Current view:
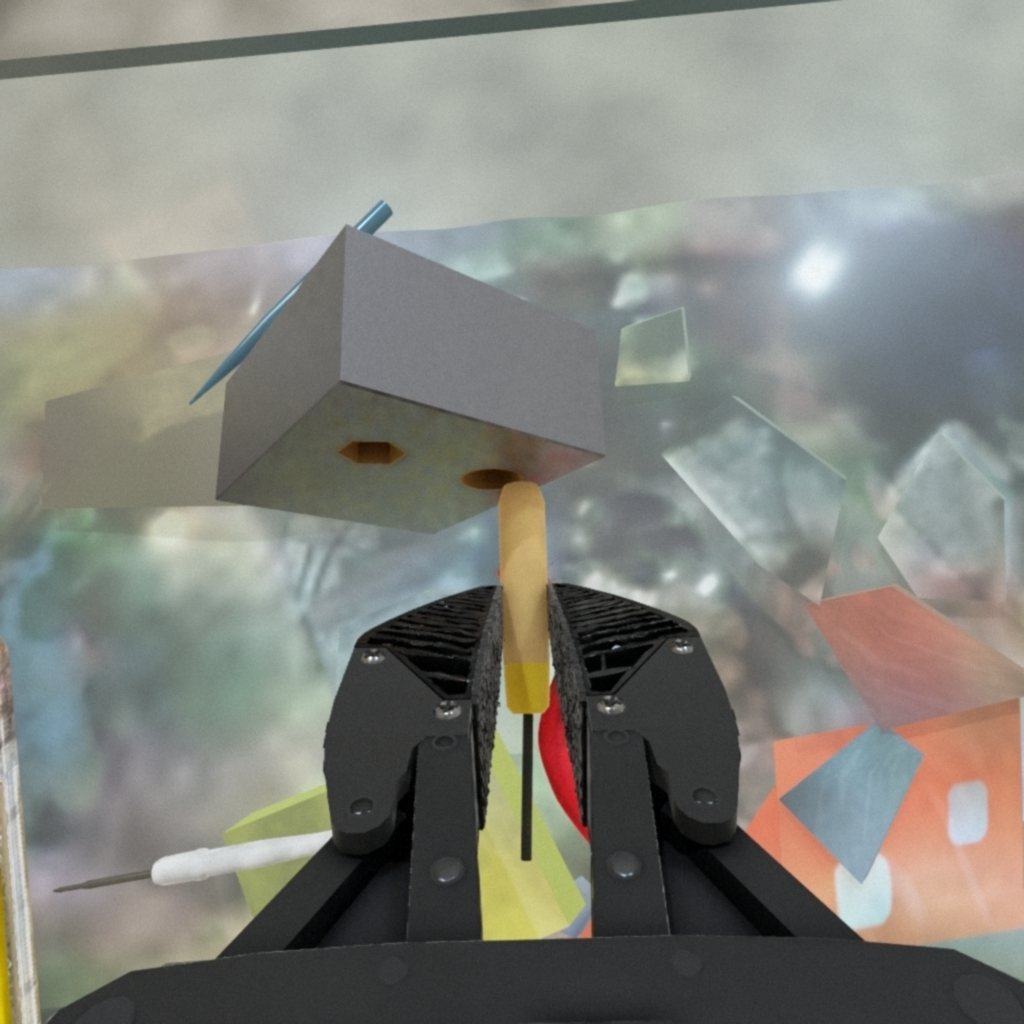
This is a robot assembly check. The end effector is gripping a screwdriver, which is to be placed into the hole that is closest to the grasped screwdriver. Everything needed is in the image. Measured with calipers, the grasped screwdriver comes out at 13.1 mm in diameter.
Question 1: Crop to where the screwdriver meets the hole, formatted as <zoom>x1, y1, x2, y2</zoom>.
<zoom>390, 420, 610, 640</zoom>
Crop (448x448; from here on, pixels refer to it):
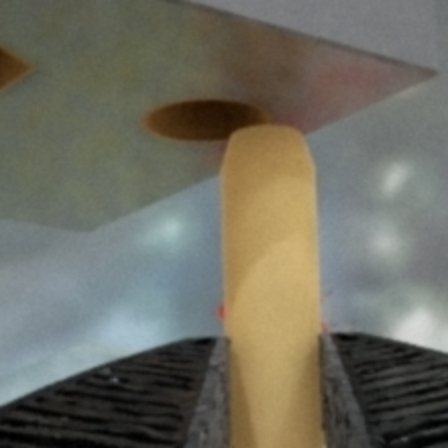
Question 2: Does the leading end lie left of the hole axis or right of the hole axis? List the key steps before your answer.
Leading end at x=266, y=136, hole at x=206, y=121
Gap along the axis ≈ 3.6 mm
Pushed straight in, it lands at x=265, y=112
Its miss has a component of 59.0 px right
Scale that way ≈ 7.06 px/mm
Offset = 59.0 / 7.06 = 8.4 mm
=> Right
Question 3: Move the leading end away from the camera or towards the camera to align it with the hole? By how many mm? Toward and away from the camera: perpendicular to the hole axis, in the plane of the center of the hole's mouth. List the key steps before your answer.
Leading end at x=266, y=136, hole at x=206, y=121
Gap along the axis ≈ 3.6 mm
Pushed straight in, it lands at x=265, y=112
Its miss has a component of 6.4 px towards the camera
Scale that way ≈ 2.45 px/mm
Offset = 6.4 / 2.45 = 2.6 mm
=> Away, 2.6 mm
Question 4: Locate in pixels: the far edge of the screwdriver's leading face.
x=266, y=149
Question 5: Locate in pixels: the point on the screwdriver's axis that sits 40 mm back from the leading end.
x=275, y=424
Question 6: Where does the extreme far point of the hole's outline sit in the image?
x=208, y=141
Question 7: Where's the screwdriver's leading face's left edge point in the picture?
x=227, y=137
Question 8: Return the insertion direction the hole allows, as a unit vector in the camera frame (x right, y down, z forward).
[-0.04, -0.95, 0.30]
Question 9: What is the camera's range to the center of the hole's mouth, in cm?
20.1 cm
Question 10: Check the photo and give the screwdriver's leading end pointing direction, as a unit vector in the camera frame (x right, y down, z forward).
[-0.03, -0.96, 0.29]
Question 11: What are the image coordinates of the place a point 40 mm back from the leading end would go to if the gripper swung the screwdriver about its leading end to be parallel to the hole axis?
x=279, y=423
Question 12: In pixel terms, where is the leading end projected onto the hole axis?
x=207, y=145
